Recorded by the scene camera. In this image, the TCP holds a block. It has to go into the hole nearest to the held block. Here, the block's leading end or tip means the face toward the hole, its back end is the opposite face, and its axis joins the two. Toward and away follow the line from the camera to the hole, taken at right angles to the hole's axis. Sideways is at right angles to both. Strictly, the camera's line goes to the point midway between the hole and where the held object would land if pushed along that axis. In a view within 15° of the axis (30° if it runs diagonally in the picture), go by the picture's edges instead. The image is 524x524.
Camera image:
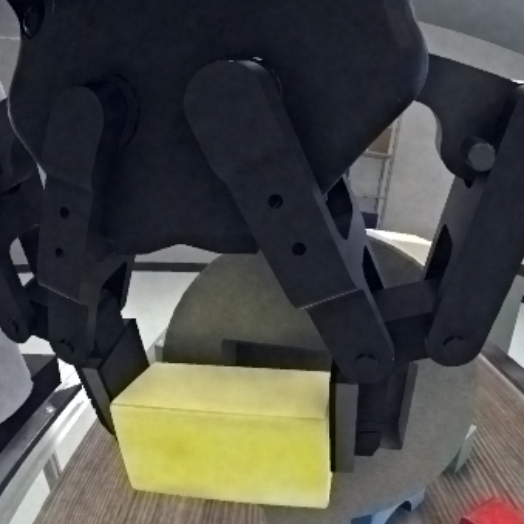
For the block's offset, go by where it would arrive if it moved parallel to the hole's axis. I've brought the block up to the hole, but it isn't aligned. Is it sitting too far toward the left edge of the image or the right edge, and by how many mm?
The left edge, 20.8 mm

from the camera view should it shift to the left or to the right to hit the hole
to the right

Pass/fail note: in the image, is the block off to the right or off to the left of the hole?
Off to the left

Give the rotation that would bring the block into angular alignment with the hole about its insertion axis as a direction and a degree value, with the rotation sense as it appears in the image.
clockwise 4.0 deg
